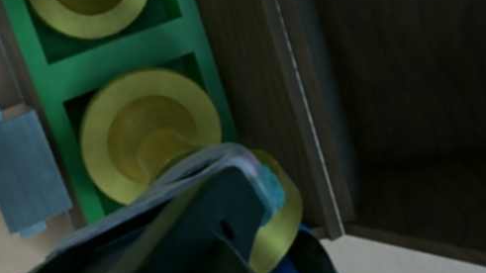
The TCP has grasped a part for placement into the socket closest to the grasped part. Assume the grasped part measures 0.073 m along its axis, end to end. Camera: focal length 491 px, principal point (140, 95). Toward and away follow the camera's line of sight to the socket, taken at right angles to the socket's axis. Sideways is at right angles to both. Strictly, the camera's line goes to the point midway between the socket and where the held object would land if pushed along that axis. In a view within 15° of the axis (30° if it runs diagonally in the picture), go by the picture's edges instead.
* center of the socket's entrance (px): (153, 142)
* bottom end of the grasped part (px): (149, 135)
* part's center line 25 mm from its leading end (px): (170, 161)
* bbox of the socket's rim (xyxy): [61, 50, 235, 236]
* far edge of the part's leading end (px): (207, 162)
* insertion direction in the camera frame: [-0.31, -0.06, 0.95]
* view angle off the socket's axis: 21°
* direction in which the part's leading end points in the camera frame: [-0.18, -0.17, 0.97]
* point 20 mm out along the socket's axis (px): (179, 154)
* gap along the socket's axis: 5.8 mm
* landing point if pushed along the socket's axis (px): (142, 132)
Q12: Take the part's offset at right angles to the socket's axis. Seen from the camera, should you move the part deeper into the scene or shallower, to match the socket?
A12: Deeper
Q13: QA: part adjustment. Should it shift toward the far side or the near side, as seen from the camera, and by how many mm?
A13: Far side, 4.5 mm
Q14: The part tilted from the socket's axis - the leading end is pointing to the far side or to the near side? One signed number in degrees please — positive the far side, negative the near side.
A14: 4
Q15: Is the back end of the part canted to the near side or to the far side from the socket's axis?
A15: near side
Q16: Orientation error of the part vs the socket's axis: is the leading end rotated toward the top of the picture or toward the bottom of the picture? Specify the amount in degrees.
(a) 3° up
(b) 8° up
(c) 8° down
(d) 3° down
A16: b
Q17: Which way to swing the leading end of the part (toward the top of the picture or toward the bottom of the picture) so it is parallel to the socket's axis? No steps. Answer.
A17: down
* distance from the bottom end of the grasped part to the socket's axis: 4.7 mm
